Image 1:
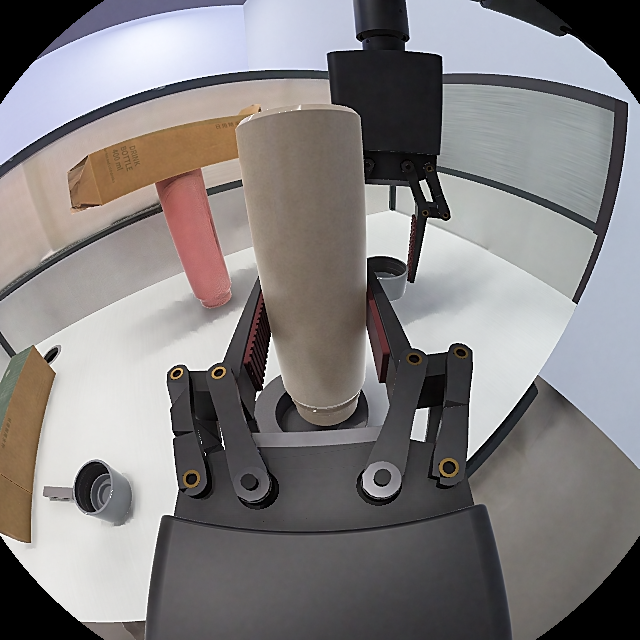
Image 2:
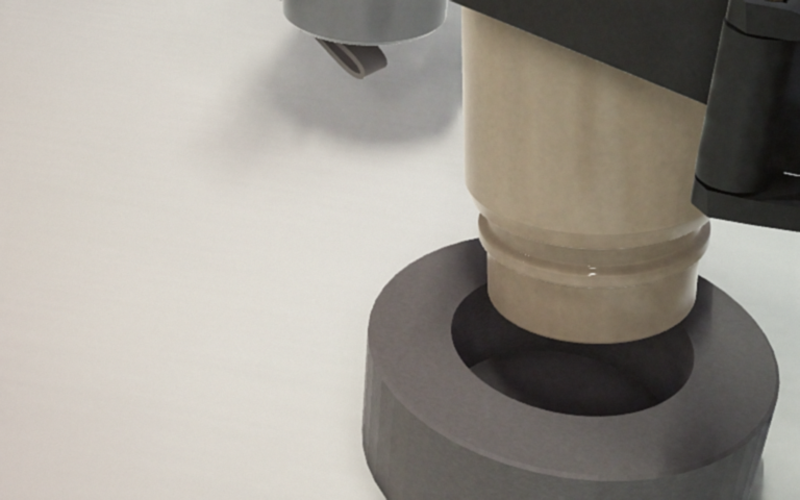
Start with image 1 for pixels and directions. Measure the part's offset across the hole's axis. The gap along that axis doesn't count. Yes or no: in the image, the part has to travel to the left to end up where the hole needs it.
Yes
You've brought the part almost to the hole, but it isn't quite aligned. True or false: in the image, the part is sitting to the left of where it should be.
False
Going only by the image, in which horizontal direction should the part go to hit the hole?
Leftward
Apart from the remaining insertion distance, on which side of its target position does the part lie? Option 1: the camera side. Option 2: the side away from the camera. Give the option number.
2
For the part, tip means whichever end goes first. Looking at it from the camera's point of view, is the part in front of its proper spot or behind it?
behind
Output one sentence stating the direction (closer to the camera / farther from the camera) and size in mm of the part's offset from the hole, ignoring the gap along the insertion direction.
The part is 3.4 mm farther from the camera.
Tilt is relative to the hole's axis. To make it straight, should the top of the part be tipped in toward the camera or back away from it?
It should be tipped 7 degrees in toward the camera.
